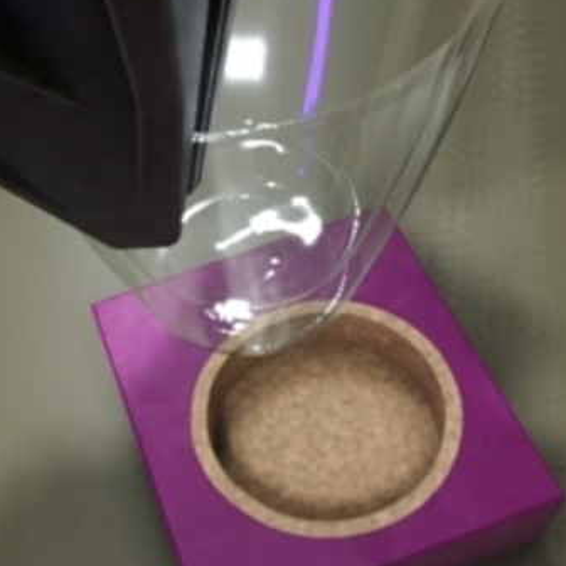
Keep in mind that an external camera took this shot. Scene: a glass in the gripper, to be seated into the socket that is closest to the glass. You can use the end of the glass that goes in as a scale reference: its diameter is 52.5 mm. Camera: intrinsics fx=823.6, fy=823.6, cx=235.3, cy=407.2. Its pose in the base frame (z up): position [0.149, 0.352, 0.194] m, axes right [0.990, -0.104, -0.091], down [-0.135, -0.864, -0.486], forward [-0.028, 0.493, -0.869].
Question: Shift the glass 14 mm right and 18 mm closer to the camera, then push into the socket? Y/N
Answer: No. Swing the glass's top 4 deg farther from the camera, pivoting on its lower end. Then make that move, and push it straight in.
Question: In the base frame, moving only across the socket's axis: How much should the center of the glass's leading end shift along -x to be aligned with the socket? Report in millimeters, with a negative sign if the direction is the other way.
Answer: -13
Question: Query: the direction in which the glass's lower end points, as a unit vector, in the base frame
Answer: [0.00, 0.07, -1.00]
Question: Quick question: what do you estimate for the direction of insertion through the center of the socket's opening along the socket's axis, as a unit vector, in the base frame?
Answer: [0.00, 0.00, -1.00]
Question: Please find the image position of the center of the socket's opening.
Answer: (324, 409)
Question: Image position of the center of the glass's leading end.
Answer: (250, 263)
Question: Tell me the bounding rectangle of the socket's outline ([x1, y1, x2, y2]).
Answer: [206, 312, 446, 520]
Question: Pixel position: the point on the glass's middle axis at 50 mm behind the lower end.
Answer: (230, 75)
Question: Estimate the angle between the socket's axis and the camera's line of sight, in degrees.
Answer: 29 deg
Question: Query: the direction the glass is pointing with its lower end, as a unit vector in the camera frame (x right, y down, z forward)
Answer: [0.08, 0.43, 0.90]
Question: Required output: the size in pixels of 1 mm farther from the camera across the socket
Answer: 3.8
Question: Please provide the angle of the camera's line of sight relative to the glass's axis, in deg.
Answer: 35 deg
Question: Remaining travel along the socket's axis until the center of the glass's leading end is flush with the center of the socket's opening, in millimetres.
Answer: 33 mm
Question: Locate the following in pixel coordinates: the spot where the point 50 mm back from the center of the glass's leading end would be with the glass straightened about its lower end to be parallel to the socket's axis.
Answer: (227, 61)
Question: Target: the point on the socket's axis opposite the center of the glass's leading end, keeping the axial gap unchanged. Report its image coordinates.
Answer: (324, 329)
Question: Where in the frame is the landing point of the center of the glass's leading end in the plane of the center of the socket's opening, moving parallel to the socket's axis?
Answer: (260, 349)
